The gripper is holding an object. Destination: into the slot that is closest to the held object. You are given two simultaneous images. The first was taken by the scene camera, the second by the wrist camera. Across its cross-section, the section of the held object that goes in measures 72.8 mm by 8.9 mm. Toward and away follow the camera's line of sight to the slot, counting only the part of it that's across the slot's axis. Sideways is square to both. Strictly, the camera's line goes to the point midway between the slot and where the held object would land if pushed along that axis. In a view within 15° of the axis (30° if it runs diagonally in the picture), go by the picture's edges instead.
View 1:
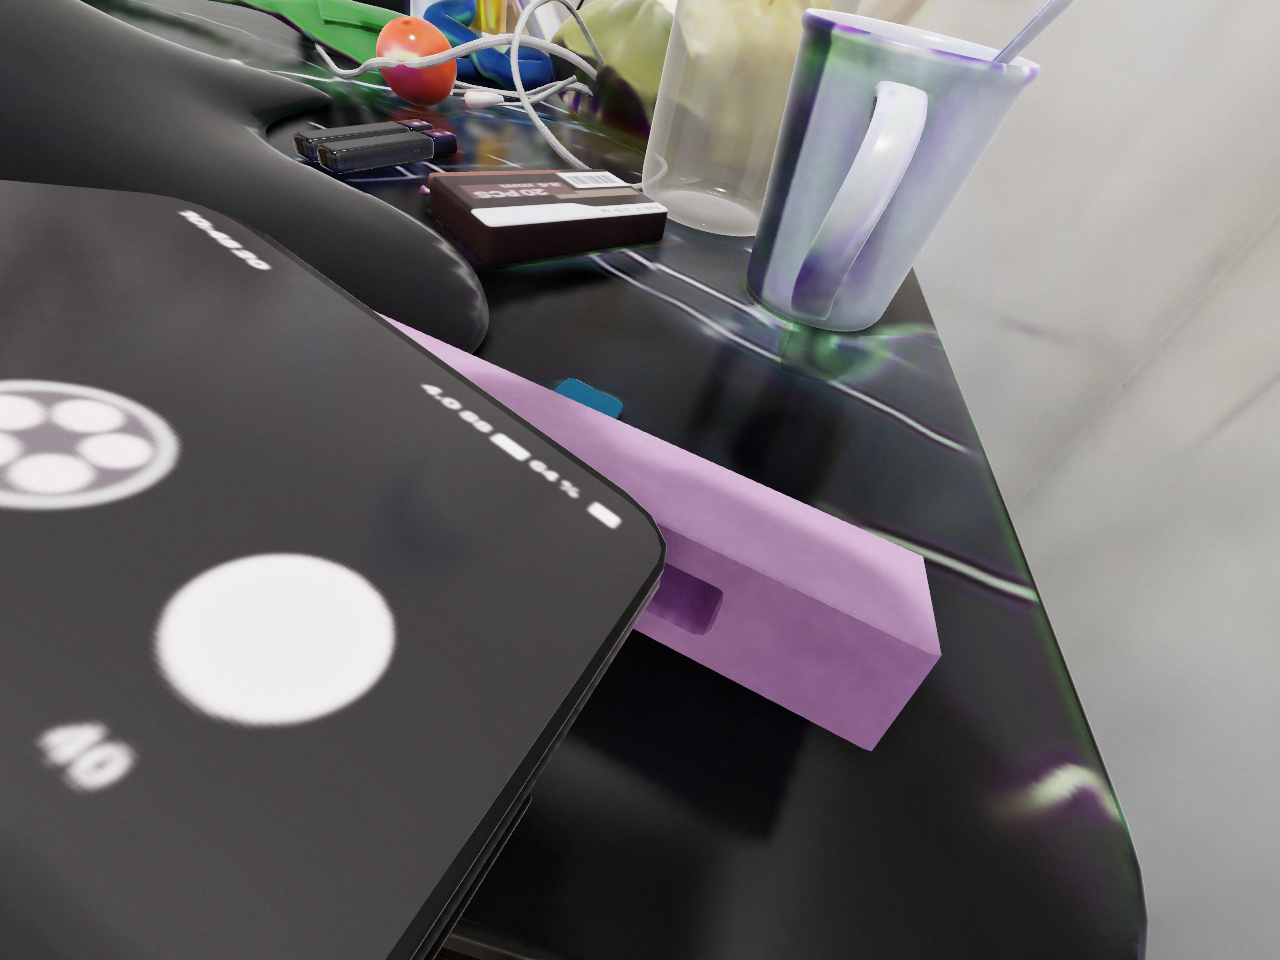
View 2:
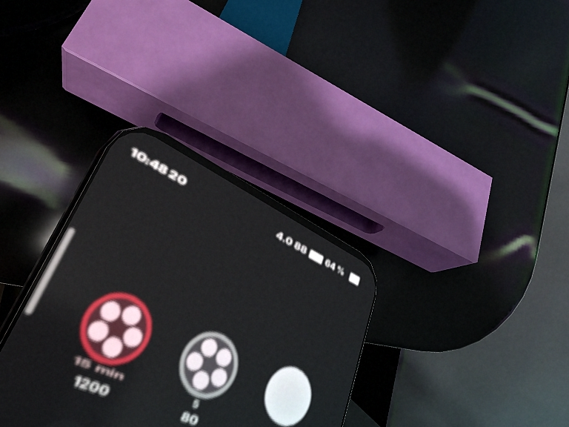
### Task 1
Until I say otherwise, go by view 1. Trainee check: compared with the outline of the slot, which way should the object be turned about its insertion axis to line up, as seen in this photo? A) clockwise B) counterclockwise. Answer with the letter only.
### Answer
B

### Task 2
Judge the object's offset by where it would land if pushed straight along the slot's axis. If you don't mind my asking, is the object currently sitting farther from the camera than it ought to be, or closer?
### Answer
closer

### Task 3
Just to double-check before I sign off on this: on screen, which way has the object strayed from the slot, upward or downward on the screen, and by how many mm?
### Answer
Upward, 21 mm

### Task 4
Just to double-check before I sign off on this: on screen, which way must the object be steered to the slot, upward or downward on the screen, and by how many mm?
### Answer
Downward, 21 mm

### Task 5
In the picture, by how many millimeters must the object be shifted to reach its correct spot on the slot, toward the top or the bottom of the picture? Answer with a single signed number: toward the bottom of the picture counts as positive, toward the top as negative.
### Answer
+21 mm
